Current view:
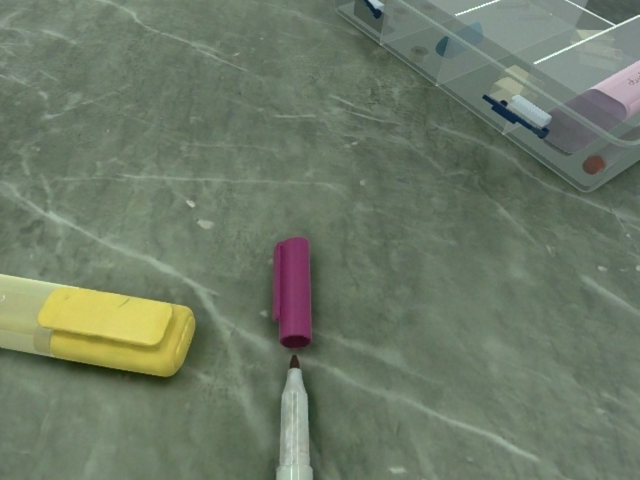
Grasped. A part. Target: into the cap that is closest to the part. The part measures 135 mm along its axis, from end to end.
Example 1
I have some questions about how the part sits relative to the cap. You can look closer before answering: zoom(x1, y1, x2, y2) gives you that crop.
zoom(210, 290, 380, 460)
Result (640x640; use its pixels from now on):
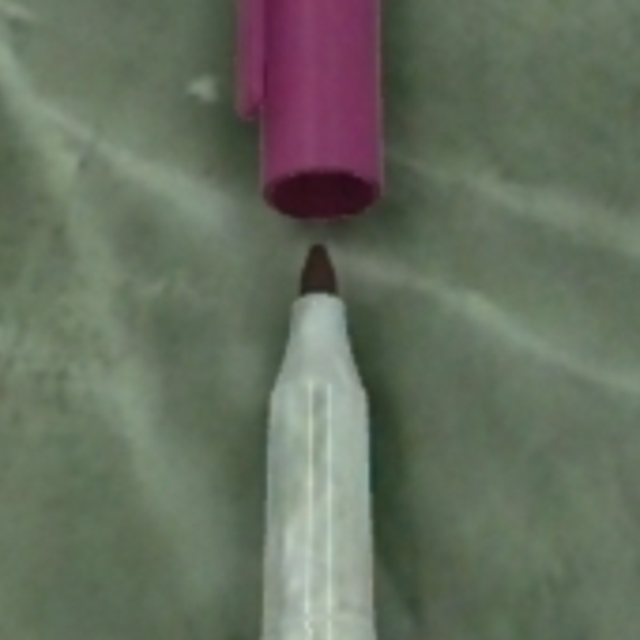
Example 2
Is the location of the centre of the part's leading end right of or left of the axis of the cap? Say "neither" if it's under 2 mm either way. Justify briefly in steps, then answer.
Leading end at [318, 245], cap at [322, 195]
Gap along the axis ≈ 5.5 mm
Pushed straight in, it lands at [317, 187]
Its miss has a component of 4.7 px left
Scale that way ≈ 11.25 px/mm
Offset = 4.7 / 11.25 = 0.4 mm
=> neither
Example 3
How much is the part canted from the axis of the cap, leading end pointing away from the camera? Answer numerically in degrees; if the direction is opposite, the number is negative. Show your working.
Leading end at [318, 245]
20 mm back along its center line: [318, 474]
If it were straight, that would be at [321, 479]
The difference has a component of 4.7 px towards the camera
At about 4.02 px/mm, that's 4.7 / 4.02 = 1.2 mm
Its rear end leans asin(1.2 / 20) = 3° that way, so its leading end points away from the camera
=> 3
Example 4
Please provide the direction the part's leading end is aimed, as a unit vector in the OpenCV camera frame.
[-0.03, -0.76, 0.65]
